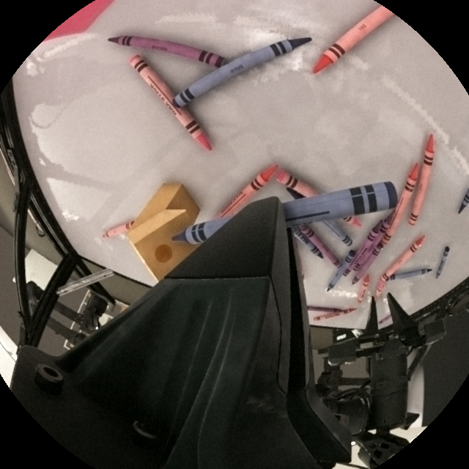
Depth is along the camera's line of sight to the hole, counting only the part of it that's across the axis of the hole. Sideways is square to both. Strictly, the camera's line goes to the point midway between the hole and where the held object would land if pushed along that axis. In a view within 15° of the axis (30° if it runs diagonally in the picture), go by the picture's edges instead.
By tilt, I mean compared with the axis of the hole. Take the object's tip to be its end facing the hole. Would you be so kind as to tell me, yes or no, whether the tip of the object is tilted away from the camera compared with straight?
No
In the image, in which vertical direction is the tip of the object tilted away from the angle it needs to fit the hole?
Down
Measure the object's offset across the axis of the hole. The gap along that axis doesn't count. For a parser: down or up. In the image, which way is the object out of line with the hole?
up
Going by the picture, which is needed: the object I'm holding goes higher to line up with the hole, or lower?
lower
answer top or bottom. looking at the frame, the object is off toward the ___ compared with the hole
top
